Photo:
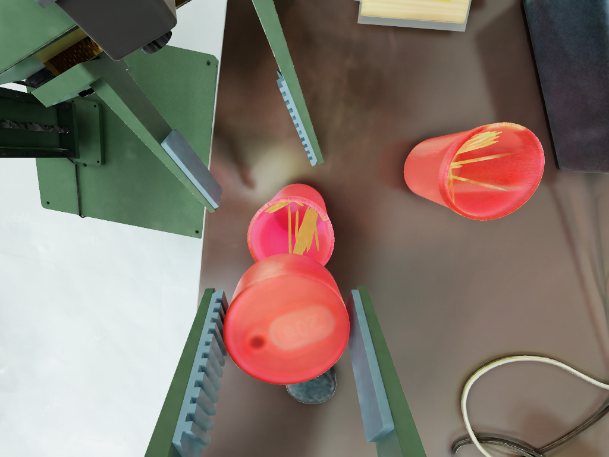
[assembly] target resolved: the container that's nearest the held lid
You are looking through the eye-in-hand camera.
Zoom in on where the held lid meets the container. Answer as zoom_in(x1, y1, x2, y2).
zoom_in(140, 130, 410, 400)
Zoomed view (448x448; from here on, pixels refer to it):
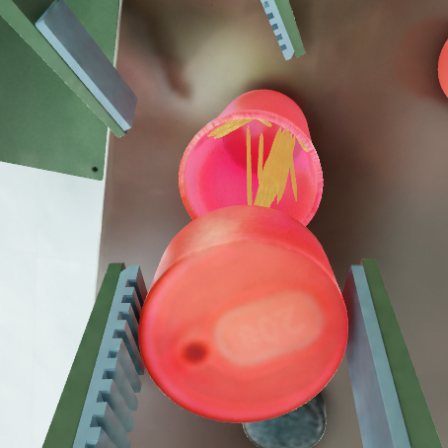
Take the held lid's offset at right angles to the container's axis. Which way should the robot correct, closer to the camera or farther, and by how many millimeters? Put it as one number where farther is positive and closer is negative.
-23.6 mm
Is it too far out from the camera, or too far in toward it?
Too far out from the camera, 23.6 mm.
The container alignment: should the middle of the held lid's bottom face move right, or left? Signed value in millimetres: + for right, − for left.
-4.9
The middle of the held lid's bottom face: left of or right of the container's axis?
Right
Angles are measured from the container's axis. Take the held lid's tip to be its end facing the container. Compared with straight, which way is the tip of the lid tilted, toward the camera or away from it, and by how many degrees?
Away from the camera, 4°
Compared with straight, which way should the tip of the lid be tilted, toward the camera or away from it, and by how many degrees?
Toward the camera, 4°
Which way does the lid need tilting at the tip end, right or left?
Right
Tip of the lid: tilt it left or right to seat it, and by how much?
Right by 5°
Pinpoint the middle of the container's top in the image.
(250, 184)
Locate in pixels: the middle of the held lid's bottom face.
(245, 287)
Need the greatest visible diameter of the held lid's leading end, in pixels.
175 px
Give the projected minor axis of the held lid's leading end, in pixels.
157 px
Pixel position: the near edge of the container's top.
(264, 113)
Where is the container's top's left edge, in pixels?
(178, 170)
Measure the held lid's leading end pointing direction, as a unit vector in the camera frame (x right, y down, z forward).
[-0.07, -0.23, 0.97]
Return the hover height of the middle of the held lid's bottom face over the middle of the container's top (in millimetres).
22.1 mm
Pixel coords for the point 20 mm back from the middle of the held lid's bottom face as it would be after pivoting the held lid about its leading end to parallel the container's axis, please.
(236, 335)
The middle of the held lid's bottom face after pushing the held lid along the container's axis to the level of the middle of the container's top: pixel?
(251, 250)
